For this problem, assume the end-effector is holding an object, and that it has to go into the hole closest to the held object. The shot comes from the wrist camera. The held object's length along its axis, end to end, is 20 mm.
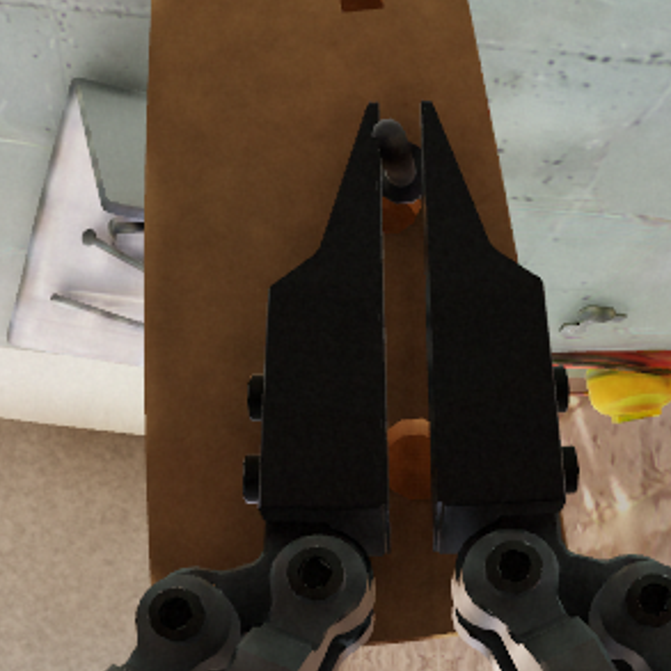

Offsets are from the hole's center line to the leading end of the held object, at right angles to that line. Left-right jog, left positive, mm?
2.8 mm
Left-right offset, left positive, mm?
-2.8 mm
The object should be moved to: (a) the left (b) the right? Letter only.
a
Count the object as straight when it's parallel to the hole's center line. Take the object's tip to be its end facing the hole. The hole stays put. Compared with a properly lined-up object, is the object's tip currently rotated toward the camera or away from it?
The tip is rotated 13° away from the camera.
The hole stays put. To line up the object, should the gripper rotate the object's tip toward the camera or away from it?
Rotate the tip 13° toward the camera.
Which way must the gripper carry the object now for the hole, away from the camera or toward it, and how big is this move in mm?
Away from the camera, 2.0 mm.
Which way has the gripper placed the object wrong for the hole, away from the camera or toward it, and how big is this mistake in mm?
Toward the camera, 2.0 mm.
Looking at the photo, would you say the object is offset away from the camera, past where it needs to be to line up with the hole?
No
